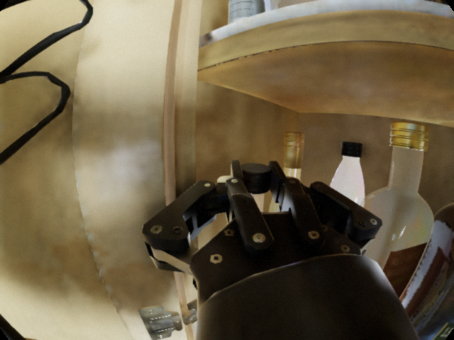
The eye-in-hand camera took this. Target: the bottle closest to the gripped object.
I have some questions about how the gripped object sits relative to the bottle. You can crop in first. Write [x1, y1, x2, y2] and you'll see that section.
[190, 140, 290, 240]
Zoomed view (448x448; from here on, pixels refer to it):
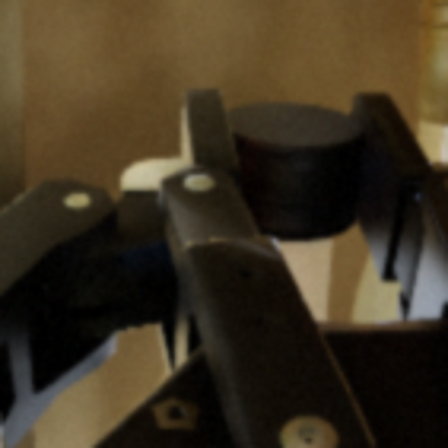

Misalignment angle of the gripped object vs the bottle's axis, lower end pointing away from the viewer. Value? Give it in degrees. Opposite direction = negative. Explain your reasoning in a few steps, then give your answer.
If it were straight, the gripped object would be seen about 74° from end-on
It's seen about 67° from end-on
Its top leans 74 - 67 = 7° toward the viewer, so its lower end points away from the viewer
=> 7

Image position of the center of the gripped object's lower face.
[284, 210]

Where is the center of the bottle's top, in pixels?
[272, 238]

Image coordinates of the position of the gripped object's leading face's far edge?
[285, 183]

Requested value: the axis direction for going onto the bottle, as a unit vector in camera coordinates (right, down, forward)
[-0.02, 0.98, 0.19]

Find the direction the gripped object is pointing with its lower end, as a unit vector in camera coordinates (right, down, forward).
[-0.02, 0.95, 0.32]

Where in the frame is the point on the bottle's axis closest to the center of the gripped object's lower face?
[274, 207]

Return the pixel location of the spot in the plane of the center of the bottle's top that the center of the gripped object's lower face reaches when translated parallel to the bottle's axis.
[282, 242]
